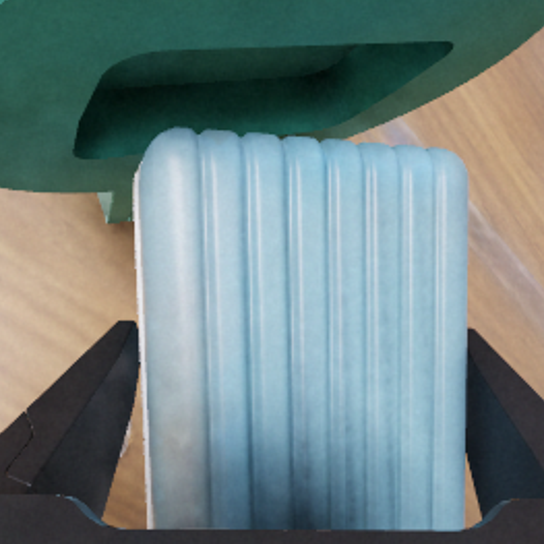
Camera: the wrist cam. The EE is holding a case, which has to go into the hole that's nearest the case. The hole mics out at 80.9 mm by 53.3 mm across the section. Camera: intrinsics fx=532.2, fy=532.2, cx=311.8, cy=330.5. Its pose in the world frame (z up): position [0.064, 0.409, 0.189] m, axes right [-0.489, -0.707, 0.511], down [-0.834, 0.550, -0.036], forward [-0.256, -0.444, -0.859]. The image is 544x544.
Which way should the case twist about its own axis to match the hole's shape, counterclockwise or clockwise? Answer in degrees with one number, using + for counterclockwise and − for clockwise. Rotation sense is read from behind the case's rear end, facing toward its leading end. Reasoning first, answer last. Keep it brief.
Across its leading end, its midline runs from (159, 142) to (409, 160)
Matched to the hole, that would run from (164, 135) to (394, 165)
So it's rolled about 12° counterclockwise
=> -12
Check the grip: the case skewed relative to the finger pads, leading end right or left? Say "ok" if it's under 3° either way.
ok
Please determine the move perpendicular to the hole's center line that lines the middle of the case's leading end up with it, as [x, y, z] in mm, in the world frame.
[2.2, 7.5, 5.0]
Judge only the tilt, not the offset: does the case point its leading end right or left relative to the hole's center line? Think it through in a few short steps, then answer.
Leading end at (294, 152)
50 mm back along its center line: (297, 355)
If it were straight, that would be at (348, 347)
The difference has a component of 50.3 px left
At about 3.93 px/mm, that's 50.3 / 3.93 = 12.8 mm
Its rear end leans asin(12.8 / 50) = 15° that way, so its leading end points right
=> Right
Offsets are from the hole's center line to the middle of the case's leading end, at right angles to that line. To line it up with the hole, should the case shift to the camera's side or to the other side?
the camera's side
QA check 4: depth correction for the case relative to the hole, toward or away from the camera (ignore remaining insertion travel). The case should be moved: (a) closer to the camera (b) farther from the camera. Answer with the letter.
a
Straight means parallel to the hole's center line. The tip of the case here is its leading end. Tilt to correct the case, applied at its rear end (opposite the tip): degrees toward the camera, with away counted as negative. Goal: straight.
-2°
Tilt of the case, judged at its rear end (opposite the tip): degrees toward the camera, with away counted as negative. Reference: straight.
2°
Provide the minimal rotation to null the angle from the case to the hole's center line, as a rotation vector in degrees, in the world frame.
[2, 6, 14]
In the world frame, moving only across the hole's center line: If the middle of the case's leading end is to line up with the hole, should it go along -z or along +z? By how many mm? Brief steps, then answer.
Move right ≈ -3.9 mm, along [-0.24, -0.81, 0.54]
Move farther from the camera ≈ -8.4 mm, along [-0.15, -0.52, -0.84]
z: -3.9 × 0.54 + -8.4 × -0.84 = 5.0 mm
=> 5.0 mm +z
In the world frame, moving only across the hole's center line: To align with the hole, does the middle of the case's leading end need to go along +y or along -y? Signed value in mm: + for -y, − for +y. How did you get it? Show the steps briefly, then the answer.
Move right ≈ -3.9 mm, along [-0.24, -0.81, 0.54]
Move farther from the camera ≈ -8.4 mm, along [-0.15, -0.52, -0.84]
y: -3.9 × -0.81 + -8.4 × -0.52 = 7.5 mm
=> -7.5
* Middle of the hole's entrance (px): (263, 103)
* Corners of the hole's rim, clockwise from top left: (103, 52), (473, 40), (339, 127), (63, 164)
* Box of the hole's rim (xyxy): [63, 40, 473, 164]
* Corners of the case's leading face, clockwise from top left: (164, 117), (451, 142), (377, 174), (154, 161)
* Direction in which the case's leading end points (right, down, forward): [-0.01, -1.00, -0.09]
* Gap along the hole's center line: 10.5 mm
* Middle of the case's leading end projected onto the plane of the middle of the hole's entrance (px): (282, 109)
